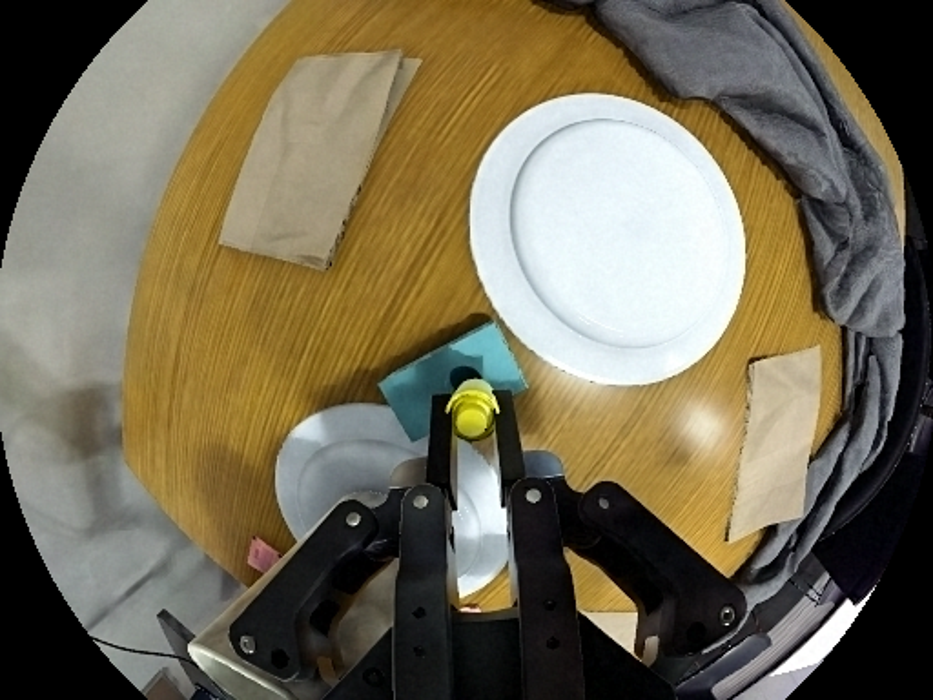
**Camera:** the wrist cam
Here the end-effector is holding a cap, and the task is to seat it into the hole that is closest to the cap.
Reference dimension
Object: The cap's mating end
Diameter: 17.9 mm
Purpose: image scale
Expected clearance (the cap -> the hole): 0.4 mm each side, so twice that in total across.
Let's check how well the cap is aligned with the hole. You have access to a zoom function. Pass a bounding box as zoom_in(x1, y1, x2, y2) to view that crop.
zoom_in(430, 290, 620, 480)
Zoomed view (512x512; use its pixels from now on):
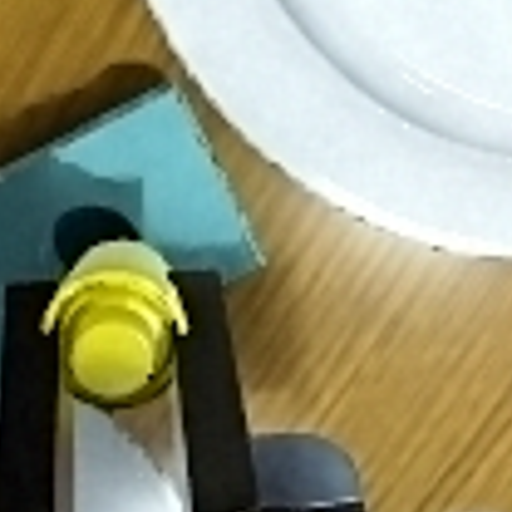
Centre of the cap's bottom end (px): (122, 290)
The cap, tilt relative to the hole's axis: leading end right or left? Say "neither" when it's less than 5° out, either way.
neither
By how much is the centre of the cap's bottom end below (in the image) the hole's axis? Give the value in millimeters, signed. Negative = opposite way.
-2.4
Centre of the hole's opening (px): (92, 257)
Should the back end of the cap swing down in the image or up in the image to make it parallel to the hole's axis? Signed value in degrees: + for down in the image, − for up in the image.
-1
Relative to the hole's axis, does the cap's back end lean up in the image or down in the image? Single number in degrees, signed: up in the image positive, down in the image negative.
-1
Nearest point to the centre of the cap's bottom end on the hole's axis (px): (74, 305)
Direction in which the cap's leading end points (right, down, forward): [0.07, -0.16, 0.98]
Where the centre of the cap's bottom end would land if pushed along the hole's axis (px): (132, 244)
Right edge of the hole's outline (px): (145, 258)
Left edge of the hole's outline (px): (40, 255)
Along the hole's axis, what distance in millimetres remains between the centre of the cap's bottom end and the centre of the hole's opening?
Hard to tell at this size: probably 19 to 36 mm. A closer look would settle it.
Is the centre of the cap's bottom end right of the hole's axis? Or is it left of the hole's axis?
Right
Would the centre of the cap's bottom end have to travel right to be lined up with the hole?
No
